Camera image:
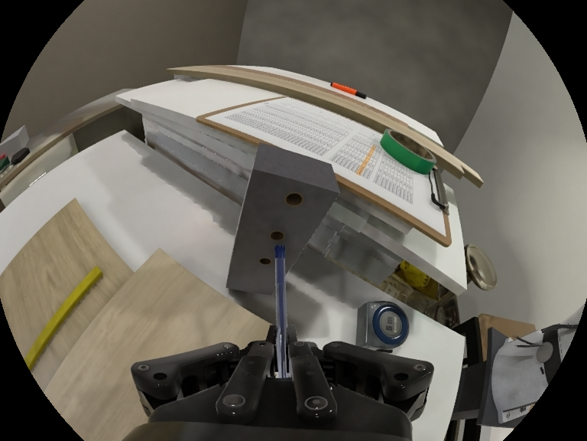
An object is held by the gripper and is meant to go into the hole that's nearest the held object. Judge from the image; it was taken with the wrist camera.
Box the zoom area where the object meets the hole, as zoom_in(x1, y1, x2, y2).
zoom_in(210, 210, 310, 310)
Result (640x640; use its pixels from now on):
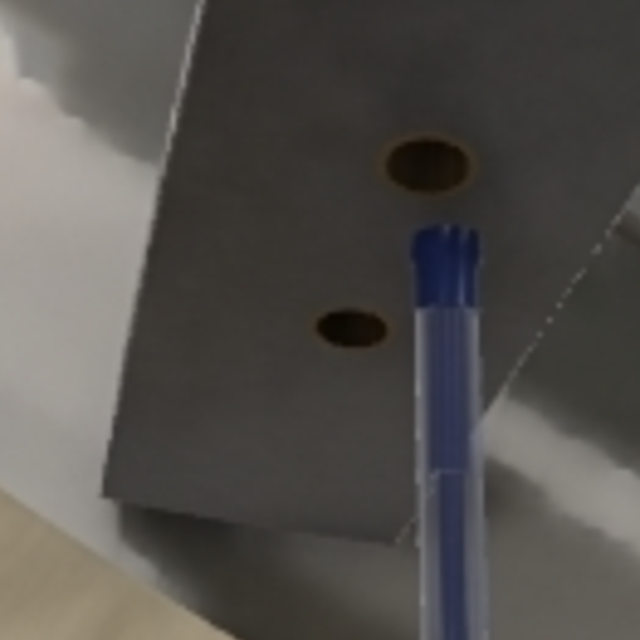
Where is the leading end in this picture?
[445, 238]
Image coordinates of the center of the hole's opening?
[427, 166]
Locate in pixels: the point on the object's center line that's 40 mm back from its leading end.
[452, 557]
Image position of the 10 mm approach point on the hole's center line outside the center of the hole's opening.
[425, 231]
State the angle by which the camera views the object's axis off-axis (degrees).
69°
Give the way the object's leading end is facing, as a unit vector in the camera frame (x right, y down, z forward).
[-0.04, -0.88, 0.47]
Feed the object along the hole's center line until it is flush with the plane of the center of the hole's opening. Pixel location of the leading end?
[446, 202]
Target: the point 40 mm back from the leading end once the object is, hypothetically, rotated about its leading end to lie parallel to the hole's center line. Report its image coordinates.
[442, 532]
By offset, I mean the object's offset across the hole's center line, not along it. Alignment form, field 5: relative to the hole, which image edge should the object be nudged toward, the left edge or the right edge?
Left edge
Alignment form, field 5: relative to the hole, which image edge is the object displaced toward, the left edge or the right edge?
Right edge
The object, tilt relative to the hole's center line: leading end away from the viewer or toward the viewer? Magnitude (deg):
Toward, 16°
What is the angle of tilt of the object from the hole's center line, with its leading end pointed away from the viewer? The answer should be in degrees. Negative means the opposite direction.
-16
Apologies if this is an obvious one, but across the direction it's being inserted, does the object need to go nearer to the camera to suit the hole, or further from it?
nearer
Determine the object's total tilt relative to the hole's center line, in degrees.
16°
